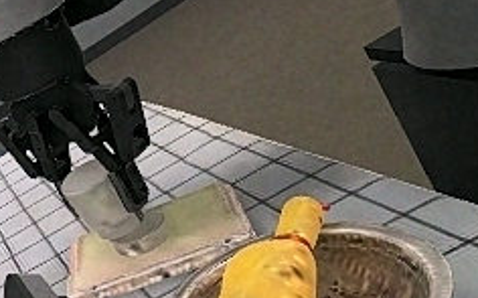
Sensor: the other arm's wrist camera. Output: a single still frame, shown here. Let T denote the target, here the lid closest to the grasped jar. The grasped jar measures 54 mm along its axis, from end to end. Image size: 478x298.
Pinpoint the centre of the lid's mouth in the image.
[135, 226]
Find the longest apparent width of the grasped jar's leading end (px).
52
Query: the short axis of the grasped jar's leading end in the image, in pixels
25
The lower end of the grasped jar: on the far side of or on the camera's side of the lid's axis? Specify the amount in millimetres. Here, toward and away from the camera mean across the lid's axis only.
Can't tell exactly from this view: somewhere between 3 mm to the far side and 18 mm to the far side. A closer look or another angle would help.
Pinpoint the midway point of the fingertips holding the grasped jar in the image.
[109, 205]
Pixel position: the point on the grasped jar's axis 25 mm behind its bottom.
[104, 200]
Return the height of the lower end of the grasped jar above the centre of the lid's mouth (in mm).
6
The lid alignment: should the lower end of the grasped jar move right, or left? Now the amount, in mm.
8 mm right
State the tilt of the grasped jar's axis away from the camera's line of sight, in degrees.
61
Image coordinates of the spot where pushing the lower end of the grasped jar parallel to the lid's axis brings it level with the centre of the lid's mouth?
[123, 228]
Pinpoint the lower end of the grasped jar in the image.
[120, 222]
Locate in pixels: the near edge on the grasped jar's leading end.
[127, 234]
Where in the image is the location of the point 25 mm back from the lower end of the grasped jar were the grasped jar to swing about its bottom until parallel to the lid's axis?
[105, 199]
